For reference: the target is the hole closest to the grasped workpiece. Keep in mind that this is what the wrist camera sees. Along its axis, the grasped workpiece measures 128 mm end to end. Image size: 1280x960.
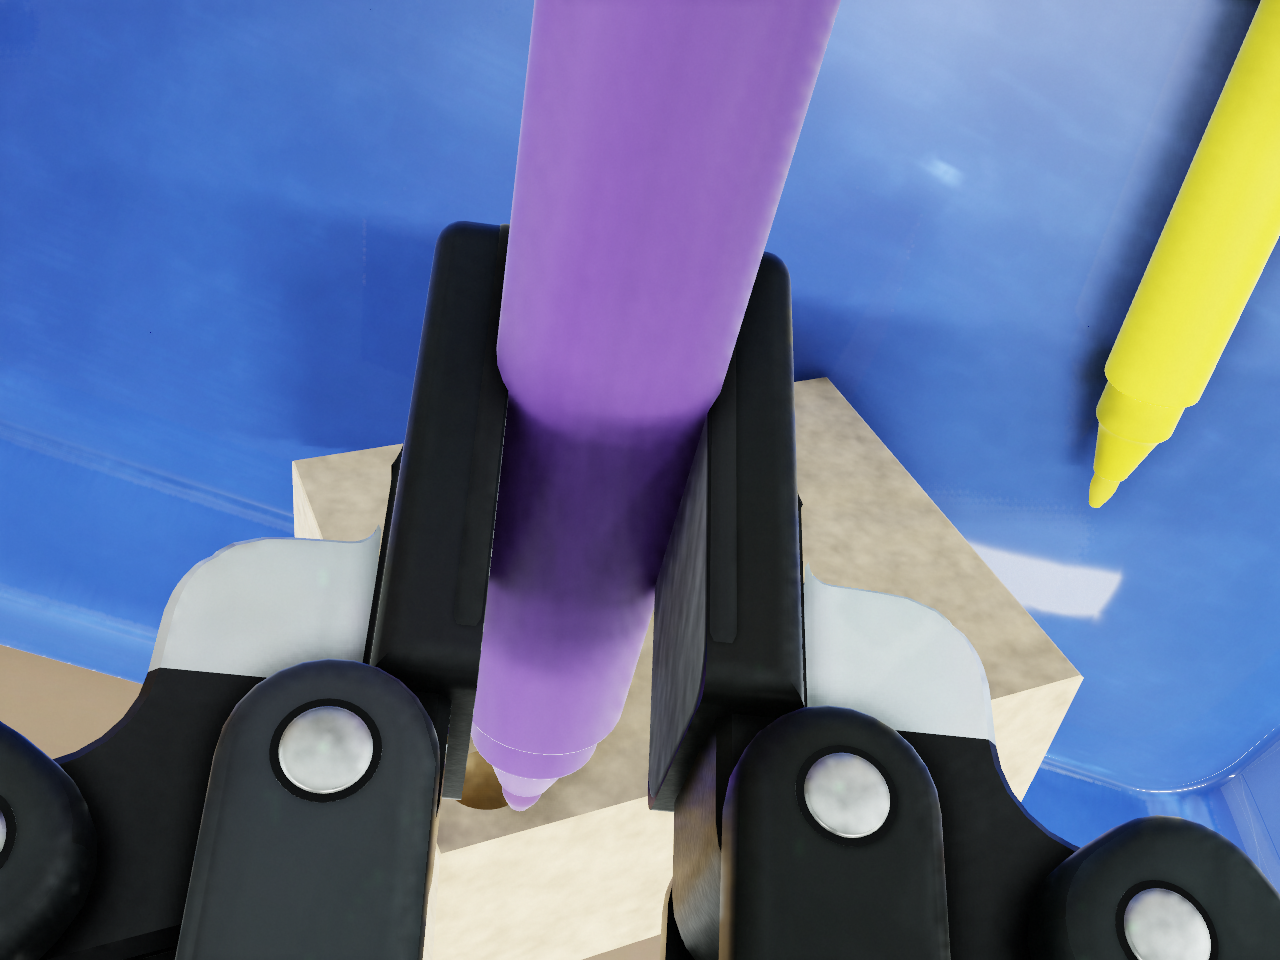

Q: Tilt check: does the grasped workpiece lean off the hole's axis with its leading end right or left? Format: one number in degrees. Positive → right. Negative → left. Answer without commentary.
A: -2
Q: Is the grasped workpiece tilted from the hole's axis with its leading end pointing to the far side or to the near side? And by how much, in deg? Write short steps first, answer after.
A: Leading end at [518, 805]
50 mm back along its center line: [571, 550]
If it were straight, that would be at [562, 456]
The difference has a component of 81.6 px to the near side
At about 7.64 px/mm, that's 81.6 / 7.64 = 10.7 mm
Its tail end leans asin(10.7 / 50) = 12° that way, so its leading end points to the far side
Final answer: far side, 12°
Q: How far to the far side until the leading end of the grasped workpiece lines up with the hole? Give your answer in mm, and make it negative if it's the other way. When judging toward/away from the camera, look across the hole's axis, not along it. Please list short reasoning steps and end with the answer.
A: Leading end at [518, 805], hole at [484, 780]
Gap along the axis ≈ 4.6 mm
Pushed straight in, it lands at [515, 829]
Its miss has a component of 46.6 px to the near side
Scale that way ≈ 7.18 px/mm
Offset = 46.6 / 7.18 = 6.5 mm
Final answer: 6.5
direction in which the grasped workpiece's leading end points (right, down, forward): [-0.16, 0.61, 0.78]
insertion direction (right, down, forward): [-0.13, 0.76, 0.63]
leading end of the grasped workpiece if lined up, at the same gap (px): [487, 755]
